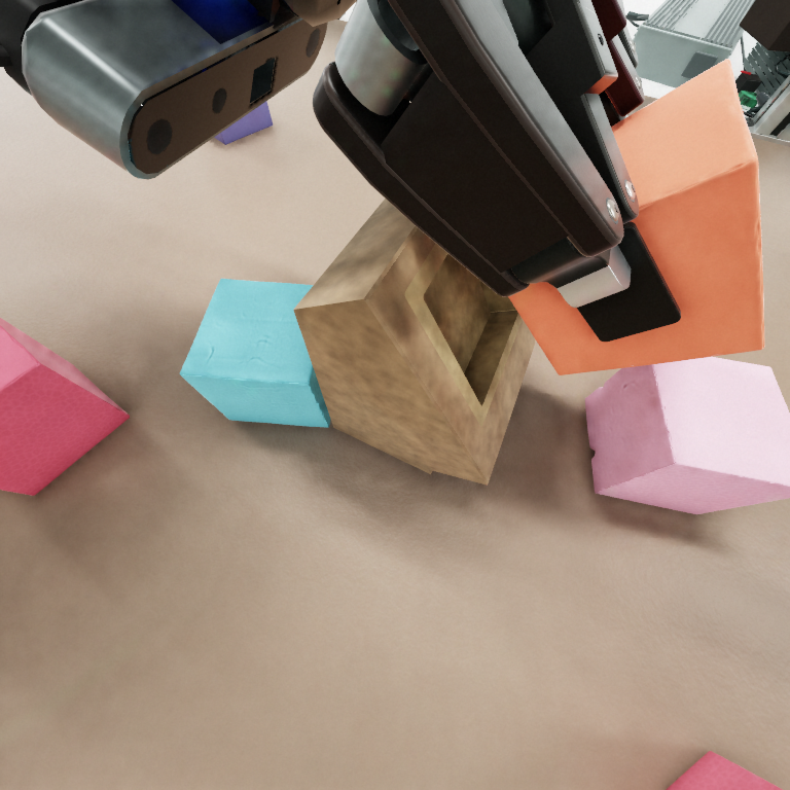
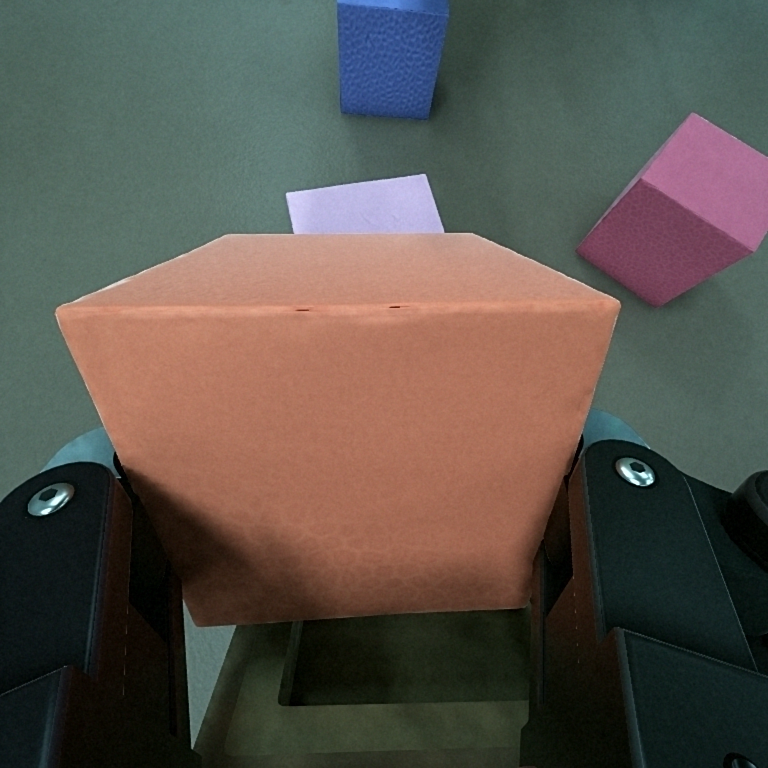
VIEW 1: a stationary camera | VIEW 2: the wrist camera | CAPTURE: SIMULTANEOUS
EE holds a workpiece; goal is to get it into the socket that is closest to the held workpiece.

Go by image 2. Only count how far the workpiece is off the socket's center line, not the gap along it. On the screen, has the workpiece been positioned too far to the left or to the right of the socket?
It has been positioned too far to the left.

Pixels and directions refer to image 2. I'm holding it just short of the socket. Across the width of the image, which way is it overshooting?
To the left.

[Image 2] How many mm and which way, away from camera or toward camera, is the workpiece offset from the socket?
1.3 mm away from the camera.

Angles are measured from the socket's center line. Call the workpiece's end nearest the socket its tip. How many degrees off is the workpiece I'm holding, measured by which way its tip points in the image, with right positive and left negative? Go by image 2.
2°

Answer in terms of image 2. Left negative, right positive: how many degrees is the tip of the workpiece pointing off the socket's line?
2°

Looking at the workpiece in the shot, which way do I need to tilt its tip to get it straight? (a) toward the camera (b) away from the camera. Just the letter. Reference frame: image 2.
a

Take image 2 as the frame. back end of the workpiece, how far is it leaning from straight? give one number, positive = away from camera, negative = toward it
-12°

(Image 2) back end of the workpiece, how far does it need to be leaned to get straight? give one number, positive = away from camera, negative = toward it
+12°
